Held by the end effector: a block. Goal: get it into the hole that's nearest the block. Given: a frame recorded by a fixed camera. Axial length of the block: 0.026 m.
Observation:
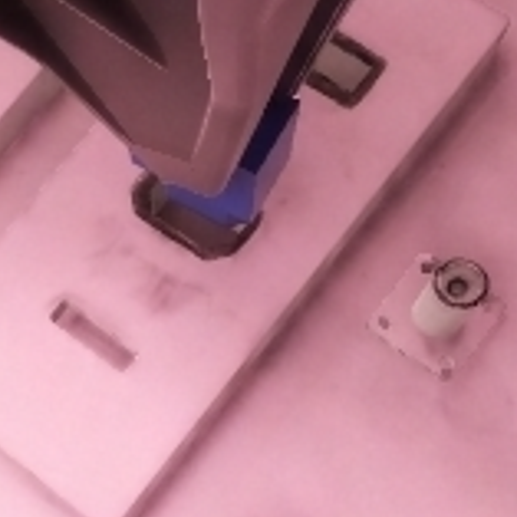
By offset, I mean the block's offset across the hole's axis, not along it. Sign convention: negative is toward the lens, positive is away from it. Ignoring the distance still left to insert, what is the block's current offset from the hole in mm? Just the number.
-1.4

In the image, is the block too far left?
No

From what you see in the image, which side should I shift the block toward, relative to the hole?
The left
